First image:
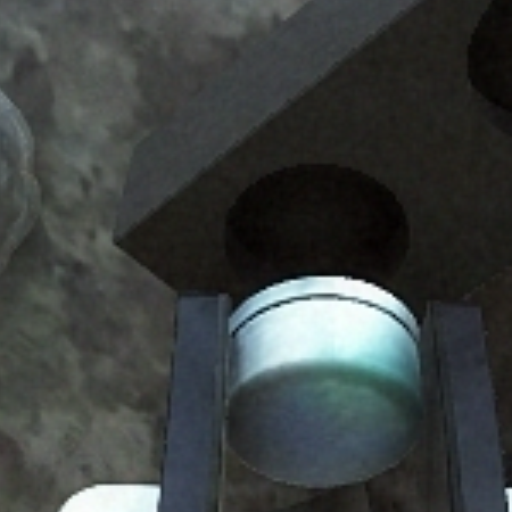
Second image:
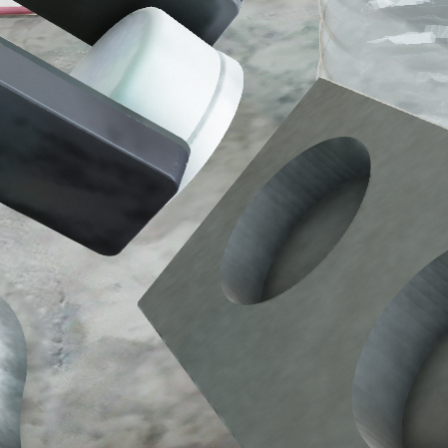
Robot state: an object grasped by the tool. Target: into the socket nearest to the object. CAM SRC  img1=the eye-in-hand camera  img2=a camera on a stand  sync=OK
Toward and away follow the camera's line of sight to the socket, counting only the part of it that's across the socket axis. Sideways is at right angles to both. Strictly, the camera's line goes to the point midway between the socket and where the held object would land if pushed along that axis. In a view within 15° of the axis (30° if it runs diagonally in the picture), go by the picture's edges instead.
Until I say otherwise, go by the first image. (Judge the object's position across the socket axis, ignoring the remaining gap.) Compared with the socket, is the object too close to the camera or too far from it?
Too far
